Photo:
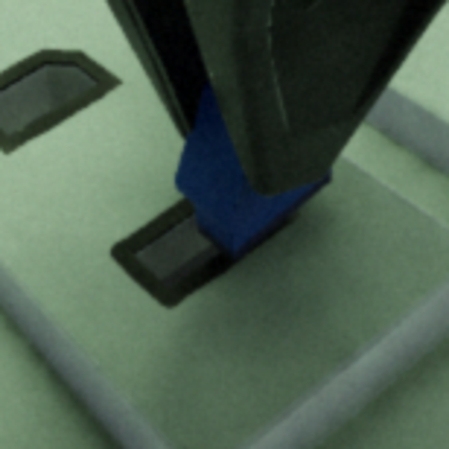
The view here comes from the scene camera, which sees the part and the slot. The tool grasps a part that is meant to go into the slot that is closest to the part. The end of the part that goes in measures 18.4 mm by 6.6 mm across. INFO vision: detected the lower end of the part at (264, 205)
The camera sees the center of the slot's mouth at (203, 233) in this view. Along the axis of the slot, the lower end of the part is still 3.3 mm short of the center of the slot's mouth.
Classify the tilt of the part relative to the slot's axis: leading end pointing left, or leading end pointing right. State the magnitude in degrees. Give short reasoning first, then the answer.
Leading end at (264, 205)
10 mm back along its center line: (262, 160)
If it were straight, that would be at (267, 155)
The difference has a component of 5.4 px left
At about 8.19 px/mm, that's 5.4 / 8.19 = 0.7 mm
Its rear end leans asin(0.7 / 10) = 4° that way, so its leading end points right
Answer: Right, 4 deg

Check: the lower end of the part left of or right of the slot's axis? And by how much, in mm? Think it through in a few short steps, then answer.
Leading end at (264, 205), slot at (203, 233)
Gap along the axis ≈ 3.3 mm
Pushed straight in, it lands at (263, 221)
Its miss has a component of 59.8 px right
Scale that way ≈ 7.64 px/mm
Offset = 59.8 / 7.64 = 7.8 mm
Answer: Right, 7.8 mm

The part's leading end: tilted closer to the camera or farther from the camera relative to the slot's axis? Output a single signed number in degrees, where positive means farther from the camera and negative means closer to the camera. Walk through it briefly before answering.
Leading end at (264, 205)
10 mm back along its center line: (262, 160)
If it were straight, that would be at (267, 155)
The difference has a component of 5.1 px closer to the camera
At about 5.83 px/mm, that's 5.1 / 5.83 = 0.9 mm
Its rear end leans asin(0.9 / 10) = 5° that way, so its leading end points farther from the camera
Answer: 5

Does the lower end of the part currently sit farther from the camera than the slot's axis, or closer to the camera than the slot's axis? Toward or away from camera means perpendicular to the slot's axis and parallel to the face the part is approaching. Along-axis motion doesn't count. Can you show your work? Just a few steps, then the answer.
Leading end at (264, 205), slot at (203, 233)
Gap along the axis ≈ 3.3 mm
Pushed straight in, it lands at (263, 221)
Its miss has a component of 17.6 px farther from the camera
Scale that way ≈ 5.85 px/mm
Offset = 17.6 / 5.85 = 3.0 mm
Answer: Farther

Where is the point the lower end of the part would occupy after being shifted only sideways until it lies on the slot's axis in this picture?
(203, 217)

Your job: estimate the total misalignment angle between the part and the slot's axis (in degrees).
6 deg
